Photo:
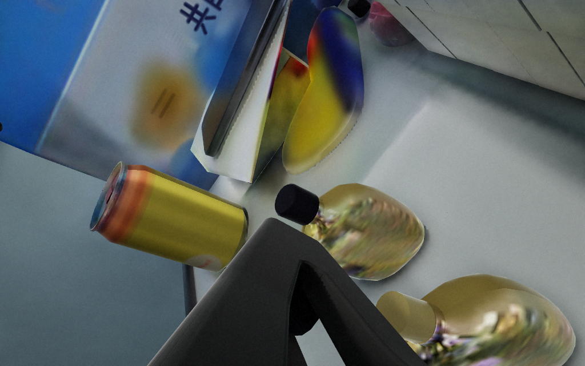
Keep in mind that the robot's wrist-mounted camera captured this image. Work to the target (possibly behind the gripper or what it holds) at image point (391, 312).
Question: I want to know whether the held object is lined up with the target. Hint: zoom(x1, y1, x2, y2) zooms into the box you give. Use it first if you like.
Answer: zoom(210, 146, 430, 366)
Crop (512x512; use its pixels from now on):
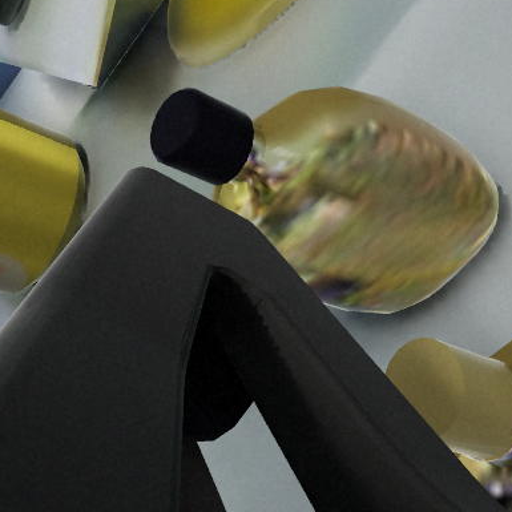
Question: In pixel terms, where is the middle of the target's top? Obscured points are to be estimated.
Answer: [421, 388]
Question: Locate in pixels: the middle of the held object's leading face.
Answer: [226, 361]
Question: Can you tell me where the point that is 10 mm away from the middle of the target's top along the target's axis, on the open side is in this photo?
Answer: [362, 369]
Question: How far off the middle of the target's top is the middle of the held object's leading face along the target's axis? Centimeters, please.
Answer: 3.0 cm
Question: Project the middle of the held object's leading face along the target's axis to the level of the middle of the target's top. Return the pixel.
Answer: [431, 420]
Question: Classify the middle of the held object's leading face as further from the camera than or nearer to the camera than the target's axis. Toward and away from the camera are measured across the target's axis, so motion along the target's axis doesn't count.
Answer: Nearer
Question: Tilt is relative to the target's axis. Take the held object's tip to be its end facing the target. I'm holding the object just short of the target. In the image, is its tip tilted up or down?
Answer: Down
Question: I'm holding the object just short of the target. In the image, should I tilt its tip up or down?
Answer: Up
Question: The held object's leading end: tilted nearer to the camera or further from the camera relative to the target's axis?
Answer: Nearer
